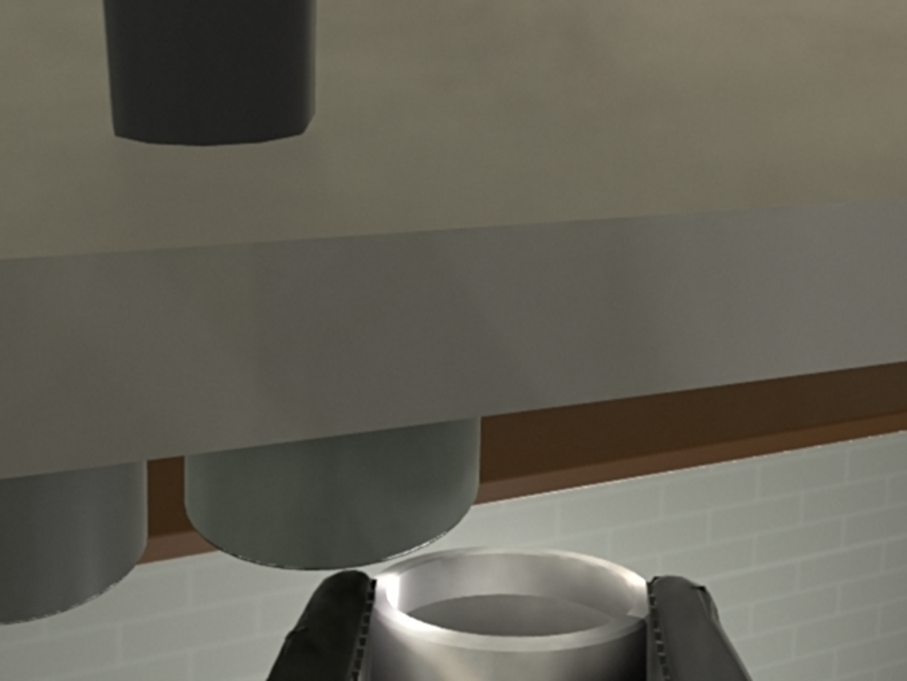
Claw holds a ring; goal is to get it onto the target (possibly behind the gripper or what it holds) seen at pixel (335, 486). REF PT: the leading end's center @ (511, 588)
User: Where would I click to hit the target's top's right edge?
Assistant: (479, 483)
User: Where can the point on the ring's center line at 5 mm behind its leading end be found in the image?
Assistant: (509, 649)
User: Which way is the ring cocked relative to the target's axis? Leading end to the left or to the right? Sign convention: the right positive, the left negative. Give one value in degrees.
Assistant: +1
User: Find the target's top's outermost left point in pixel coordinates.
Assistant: (187, 488)
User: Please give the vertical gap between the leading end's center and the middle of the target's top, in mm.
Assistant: 8 mm
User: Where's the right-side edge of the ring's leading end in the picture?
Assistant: (655, 588)
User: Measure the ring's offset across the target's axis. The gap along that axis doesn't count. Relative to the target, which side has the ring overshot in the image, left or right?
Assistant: Right
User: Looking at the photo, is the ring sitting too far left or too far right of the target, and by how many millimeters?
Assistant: Too far right, 16 mm
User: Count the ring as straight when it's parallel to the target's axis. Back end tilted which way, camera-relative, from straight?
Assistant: Toward the camera.
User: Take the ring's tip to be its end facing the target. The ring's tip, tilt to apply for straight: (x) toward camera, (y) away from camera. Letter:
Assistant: x
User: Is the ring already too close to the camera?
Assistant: Yes
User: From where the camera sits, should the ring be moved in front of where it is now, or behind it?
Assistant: behind
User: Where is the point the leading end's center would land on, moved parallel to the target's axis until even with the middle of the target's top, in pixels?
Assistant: (513, 504)
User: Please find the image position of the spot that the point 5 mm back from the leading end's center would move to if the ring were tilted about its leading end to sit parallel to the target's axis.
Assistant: (509, 641)
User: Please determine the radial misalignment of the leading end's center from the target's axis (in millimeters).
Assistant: 16 mm
